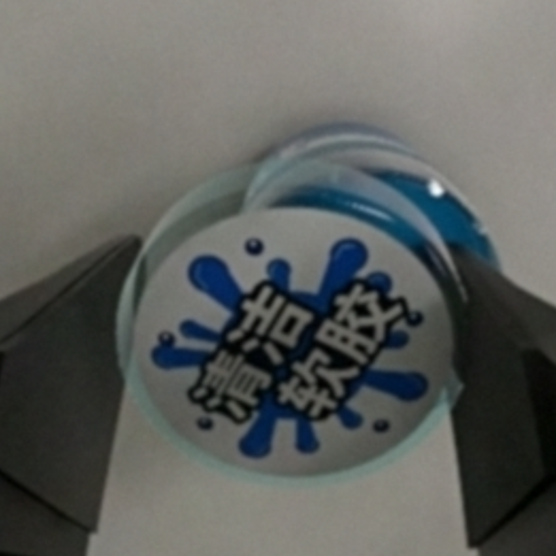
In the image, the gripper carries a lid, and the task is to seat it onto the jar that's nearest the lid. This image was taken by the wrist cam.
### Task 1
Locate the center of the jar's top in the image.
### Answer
[367, 312]
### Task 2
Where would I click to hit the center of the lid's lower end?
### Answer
[294, 317]
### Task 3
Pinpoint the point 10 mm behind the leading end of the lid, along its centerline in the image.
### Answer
[293, 342]
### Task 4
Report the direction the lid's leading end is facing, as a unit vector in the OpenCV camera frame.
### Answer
[0.02, -0.30, 0.95]
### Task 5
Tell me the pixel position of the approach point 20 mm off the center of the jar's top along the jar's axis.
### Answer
[378, 353]
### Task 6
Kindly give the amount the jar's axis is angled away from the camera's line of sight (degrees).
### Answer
25
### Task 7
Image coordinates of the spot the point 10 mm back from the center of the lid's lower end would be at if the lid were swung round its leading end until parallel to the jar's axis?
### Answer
[294, 338]
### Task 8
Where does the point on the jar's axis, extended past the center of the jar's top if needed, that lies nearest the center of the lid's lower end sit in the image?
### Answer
[374, 335]
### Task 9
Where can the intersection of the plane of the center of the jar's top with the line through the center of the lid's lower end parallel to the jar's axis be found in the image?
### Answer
[294, 294]
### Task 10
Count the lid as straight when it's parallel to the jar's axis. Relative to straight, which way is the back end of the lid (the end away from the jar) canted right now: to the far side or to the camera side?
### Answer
Far side
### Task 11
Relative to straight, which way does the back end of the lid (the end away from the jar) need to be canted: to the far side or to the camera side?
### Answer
Camera side
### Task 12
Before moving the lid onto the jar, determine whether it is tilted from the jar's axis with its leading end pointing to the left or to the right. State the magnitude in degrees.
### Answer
2° right
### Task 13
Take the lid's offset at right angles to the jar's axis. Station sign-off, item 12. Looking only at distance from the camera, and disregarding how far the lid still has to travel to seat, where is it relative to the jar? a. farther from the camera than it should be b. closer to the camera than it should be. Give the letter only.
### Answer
b
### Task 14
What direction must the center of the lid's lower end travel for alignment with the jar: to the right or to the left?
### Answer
Right
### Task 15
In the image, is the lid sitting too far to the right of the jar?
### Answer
No
